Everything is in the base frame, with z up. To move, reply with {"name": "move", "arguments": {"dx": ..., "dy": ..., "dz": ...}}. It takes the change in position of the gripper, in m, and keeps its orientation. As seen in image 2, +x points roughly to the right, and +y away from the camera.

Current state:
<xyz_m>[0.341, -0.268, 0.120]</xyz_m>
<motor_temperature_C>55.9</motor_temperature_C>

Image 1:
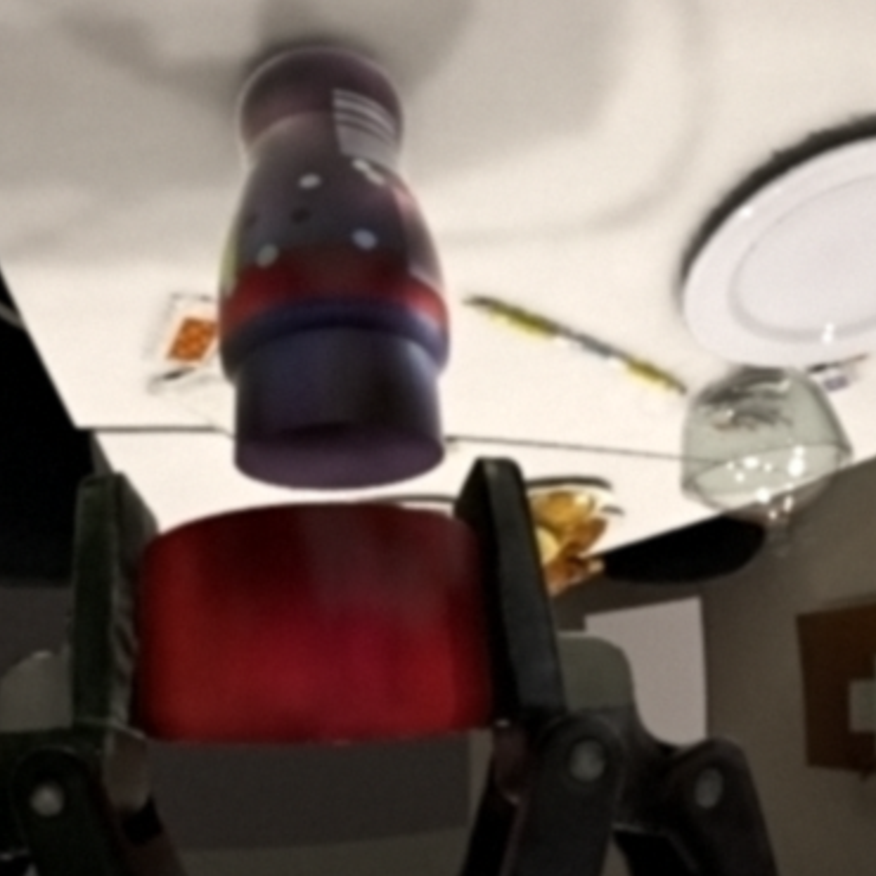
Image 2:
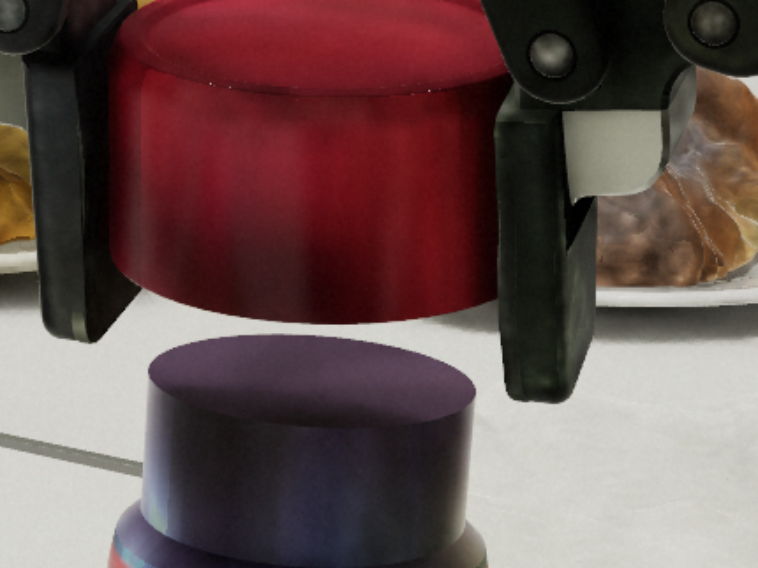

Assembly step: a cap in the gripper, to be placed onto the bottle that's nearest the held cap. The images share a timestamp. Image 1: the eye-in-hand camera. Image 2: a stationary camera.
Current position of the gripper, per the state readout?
[0.341, -0.268, 0.120]

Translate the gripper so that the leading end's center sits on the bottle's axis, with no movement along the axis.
{"name": "move", "arguments": {"dx": 0.000, "dy": 0.021, "dz": 0.000}}
